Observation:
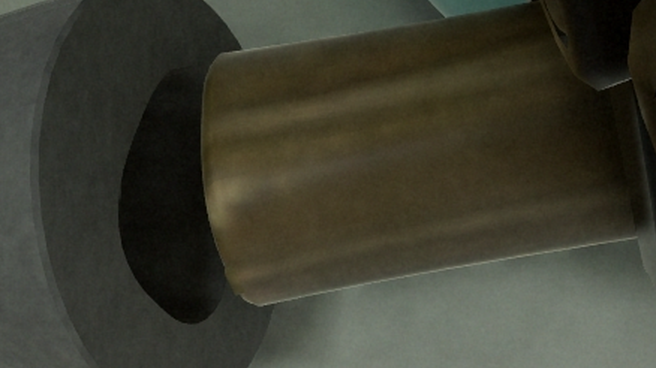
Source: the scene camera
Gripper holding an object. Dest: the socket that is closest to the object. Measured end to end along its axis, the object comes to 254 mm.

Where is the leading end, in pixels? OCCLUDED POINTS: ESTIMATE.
(226, 179)
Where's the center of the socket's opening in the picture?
(194, 192)
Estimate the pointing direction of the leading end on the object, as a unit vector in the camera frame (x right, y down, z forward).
[-0.95, 0.17, 0.25]
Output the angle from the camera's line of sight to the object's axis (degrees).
78.2°
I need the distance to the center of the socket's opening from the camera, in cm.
9.4 cm
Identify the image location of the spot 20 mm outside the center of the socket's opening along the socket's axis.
(329, 179)
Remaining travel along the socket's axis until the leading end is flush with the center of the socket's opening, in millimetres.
6.1 mm
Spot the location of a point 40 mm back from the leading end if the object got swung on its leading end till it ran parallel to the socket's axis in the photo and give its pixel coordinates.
(565, 142)
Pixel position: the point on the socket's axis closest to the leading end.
(232, 188)
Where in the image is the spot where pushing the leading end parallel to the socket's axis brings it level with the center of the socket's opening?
(188, 183)
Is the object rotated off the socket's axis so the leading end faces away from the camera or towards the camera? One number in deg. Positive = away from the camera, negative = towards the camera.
-17.6
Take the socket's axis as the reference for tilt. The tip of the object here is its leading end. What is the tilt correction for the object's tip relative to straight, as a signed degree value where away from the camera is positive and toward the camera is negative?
+17.6°
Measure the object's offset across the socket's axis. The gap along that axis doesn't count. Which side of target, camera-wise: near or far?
Near.
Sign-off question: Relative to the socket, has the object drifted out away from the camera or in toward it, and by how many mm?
In toward the camera, 1.2 mm
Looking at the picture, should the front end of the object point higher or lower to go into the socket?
higher
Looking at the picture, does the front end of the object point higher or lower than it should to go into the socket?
lower
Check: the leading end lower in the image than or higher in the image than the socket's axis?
higher
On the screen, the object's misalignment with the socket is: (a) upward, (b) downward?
(a) upward
